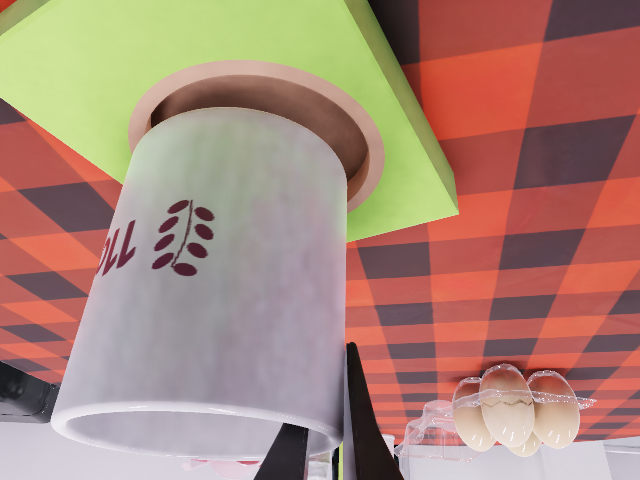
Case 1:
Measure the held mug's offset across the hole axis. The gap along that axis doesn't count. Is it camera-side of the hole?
No.
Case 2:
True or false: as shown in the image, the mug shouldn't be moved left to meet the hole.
True
